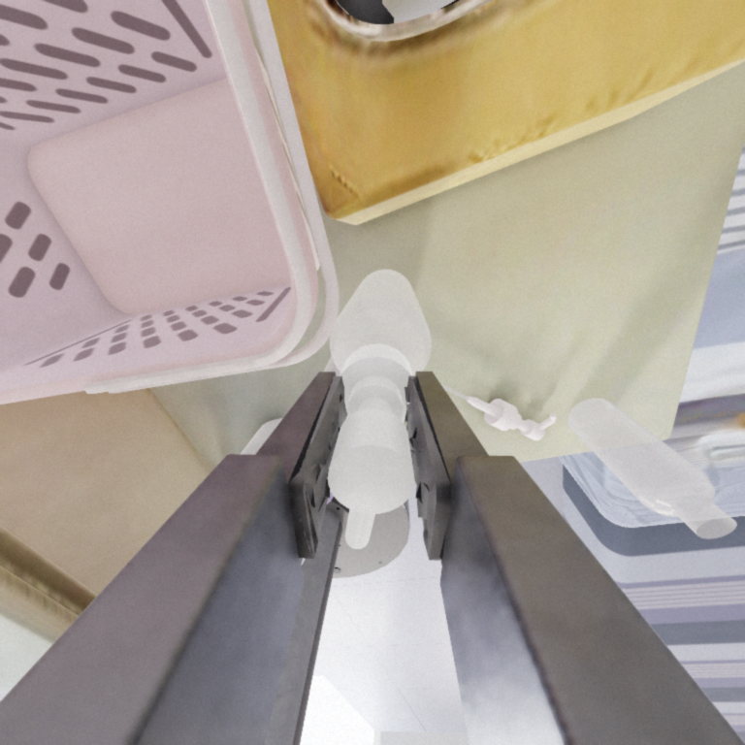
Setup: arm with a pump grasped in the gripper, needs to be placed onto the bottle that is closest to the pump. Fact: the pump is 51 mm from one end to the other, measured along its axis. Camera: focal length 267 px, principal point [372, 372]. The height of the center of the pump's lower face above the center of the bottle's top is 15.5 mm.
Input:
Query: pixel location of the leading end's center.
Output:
[377, 377]

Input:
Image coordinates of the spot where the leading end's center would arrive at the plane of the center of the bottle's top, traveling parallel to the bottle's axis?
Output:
[378, 359]

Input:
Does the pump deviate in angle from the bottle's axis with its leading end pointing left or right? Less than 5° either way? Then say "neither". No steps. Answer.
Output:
neither

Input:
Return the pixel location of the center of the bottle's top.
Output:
[378, 358]

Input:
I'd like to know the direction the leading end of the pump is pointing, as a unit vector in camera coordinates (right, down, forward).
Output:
[0.05, -0.38, 0.92]

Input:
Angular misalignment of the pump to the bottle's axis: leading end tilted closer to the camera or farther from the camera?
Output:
farther

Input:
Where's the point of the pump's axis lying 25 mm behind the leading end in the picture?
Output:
[374, 414]
